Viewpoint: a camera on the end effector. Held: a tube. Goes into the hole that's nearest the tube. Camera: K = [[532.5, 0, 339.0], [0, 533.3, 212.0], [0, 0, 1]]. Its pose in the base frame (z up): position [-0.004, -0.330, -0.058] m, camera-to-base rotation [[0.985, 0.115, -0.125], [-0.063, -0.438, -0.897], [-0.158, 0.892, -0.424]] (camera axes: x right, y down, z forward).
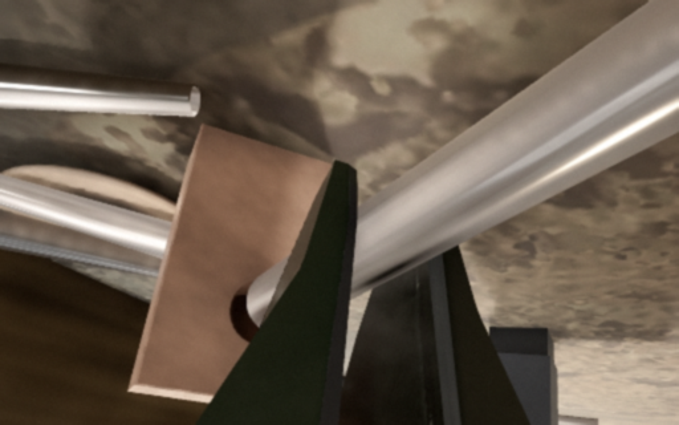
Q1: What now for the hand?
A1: Swing the tube's tail end 3° right and 3° up in the image, pivoting on its leading end. Shift the tube 4.5 mm left and 3.4 mm down in the image. Then guide it straight in.
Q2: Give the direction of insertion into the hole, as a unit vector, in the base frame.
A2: [-0.46, -0.89, 0.00]
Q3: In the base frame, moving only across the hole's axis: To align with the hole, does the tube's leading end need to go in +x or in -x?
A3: -x
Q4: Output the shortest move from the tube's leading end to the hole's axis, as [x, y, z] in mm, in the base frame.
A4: [-3.4, 1.8, 4.1]
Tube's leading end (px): (277, 301)
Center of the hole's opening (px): (262, 311)
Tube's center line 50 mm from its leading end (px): (326, 272)
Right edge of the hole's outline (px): (293, 314)
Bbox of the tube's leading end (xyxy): [246, 270, 307, 333]
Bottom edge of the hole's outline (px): (260, 345)
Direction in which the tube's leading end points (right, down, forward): [-0.34, 0.30, 0.89]
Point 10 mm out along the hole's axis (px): (271, 306)
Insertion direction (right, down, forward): [-0.39, 0.34, 0.86]
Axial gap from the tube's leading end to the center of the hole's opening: 1.5 mm
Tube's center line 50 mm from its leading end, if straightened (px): (336, 262)
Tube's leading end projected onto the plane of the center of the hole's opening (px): (276, 302)
